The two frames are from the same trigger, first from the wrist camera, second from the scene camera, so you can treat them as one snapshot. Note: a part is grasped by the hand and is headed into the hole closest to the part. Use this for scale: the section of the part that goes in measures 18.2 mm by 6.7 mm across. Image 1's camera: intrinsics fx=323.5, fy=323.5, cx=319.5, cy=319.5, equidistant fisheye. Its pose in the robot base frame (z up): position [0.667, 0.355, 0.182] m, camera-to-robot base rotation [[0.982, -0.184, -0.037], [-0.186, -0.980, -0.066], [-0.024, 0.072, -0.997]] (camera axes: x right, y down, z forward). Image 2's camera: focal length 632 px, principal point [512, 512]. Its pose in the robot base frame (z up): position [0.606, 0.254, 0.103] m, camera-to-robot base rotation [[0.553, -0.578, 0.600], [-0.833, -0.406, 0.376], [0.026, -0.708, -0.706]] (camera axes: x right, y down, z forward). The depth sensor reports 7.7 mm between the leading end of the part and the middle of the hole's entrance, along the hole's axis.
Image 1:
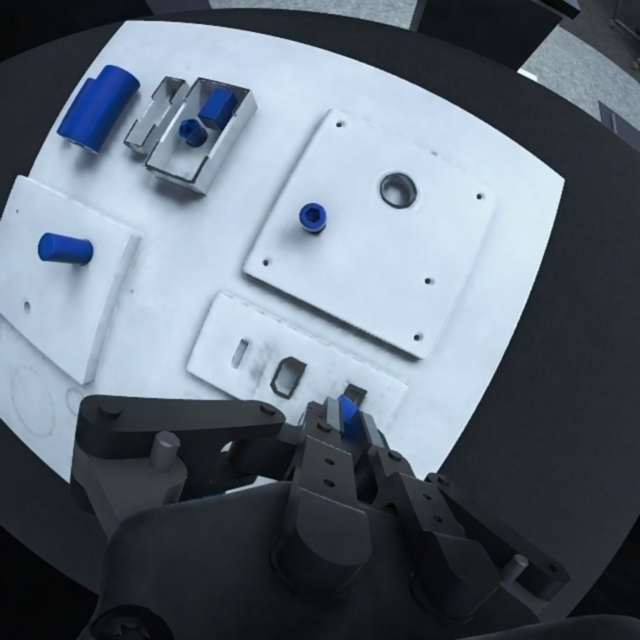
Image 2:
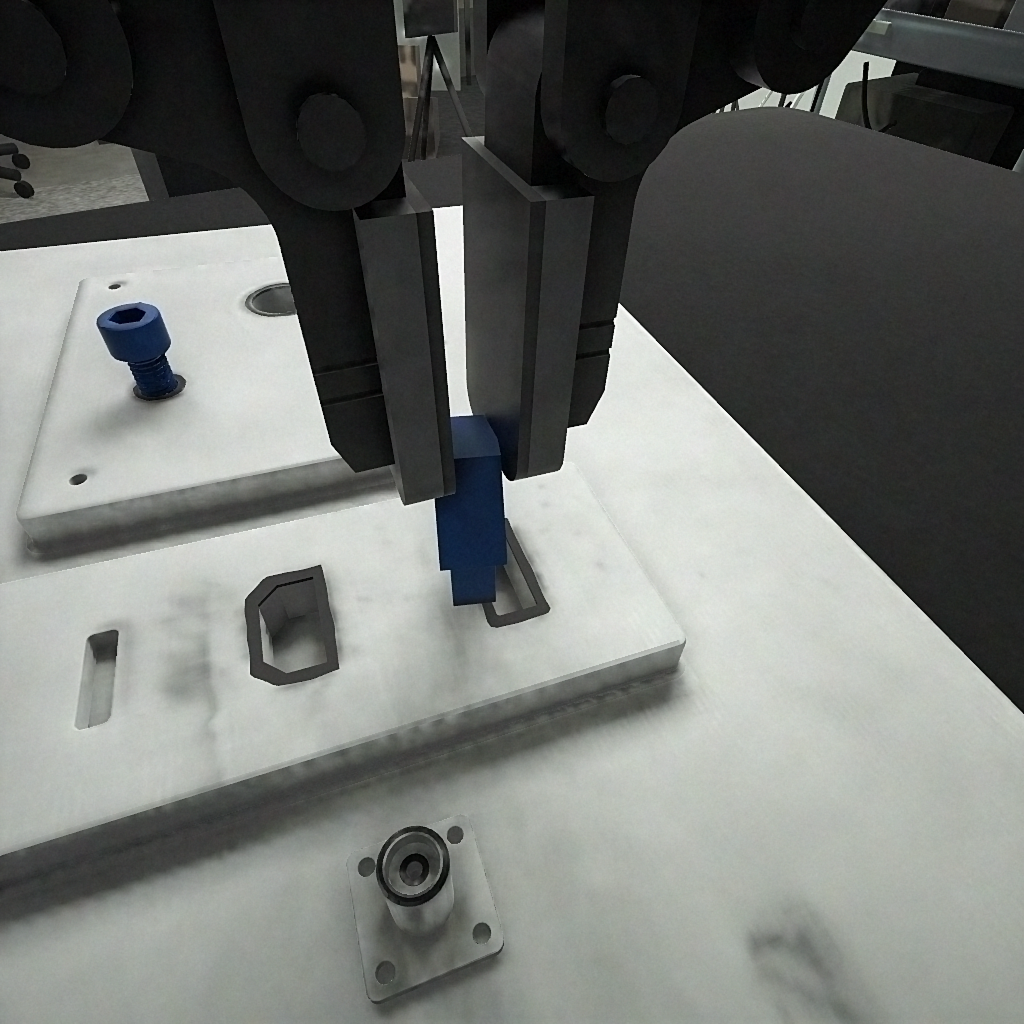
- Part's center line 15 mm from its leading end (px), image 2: [466, 494]
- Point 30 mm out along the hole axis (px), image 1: [352, 427]
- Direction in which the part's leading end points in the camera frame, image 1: [0.02, -0.05, 1.00]
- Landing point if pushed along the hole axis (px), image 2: [470, 589]
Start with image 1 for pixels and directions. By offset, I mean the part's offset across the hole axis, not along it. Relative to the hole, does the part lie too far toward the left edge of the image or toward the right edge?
It lies too far toward the left edge.
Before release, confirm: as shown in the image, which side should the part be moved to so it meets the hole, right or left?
Right
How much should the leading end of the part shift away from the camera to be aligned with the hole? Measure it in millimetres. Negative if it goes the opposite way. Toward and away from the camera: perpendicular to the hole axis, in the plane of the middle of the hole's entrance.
1.3
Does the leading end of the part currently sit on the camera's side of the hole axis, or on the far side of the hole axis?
Camera's side
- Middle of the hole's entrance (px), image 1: [348, 406]
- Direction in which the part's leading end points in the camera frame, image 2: [-0.02, 0.72, 0.69]
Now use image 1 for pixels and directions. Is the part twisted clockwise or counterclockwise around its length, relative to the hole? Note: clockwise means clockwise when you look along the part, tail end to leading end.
Clockwise
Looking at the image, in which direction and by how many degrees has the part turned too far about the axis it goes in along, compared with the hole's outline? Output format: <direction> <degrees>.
clockwise 12
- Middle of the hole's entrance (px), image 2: [500, 569]
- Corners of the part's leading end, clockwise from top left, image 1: [341, 393], [351, 401], [330, 426], [320, 419]
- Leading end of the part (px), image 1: [335, 410]
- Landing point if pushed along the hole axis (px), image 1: [335, 405]
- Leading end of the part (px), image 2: [469, 560]
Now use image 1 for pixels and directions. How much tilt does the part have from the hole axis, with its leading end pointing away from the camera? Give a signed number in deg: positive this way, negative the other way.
1
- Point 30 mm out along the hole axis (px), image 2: [502, 438]
